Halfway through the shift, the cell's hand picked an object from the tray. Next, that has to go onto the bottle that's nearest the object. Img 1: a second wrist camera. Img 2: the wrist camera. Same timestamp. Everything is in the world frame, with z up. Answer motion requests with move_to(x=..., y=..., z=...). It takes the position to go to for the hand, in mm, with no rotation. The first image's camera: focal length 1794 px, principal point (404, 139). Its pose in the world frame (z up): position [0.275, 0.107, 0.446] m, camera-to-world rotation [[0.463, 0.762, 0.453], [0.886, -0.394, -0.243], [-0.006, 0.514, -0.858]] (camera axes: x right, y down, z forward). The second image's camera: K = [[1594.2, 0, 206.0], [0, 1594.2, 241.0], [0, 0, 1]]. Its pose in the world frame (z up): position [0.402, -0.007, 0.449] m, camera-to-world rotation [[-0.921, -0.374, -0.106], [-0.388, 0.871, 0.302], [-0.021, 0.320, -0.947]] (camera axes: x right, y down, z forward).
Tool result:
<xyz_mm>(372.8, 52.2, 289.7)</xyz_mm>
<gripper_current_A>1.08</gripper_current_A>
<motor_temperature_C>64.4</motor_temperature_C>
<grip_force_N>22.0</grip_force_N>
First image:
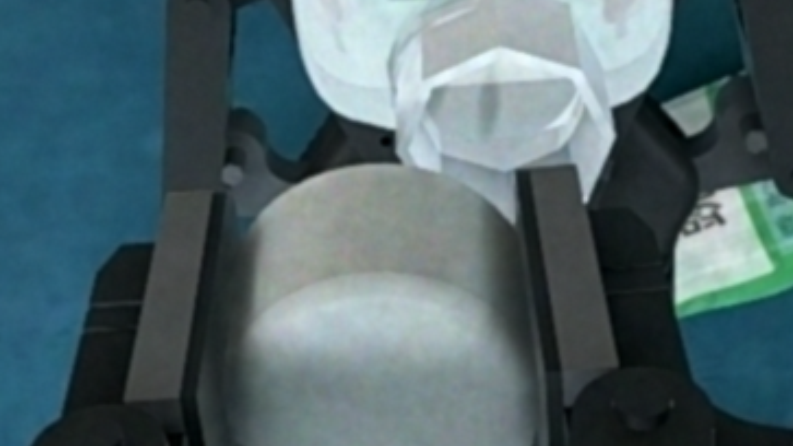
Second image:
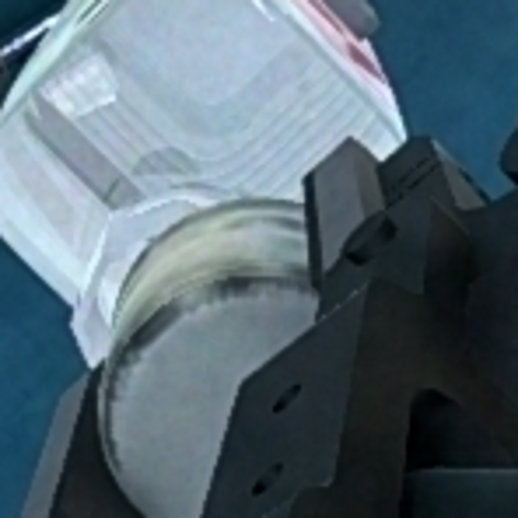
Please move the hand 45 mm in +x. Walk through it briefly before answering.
Now at (372.8, 52.2, 289.7)
Move by (45.0, 0.0, 0.0)
x: 372.8 + 45.0 = 417.8
y: 52.2 + 0.0 = 52.2
z: 289.7 + 0.0 = 289.7
=> move_to(x=417.8, y=52.2, z=289.7)

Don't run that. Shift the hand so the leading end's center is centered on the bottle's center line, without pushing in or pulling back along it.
move_to(x=378.6, y=65.5, z=289.7)
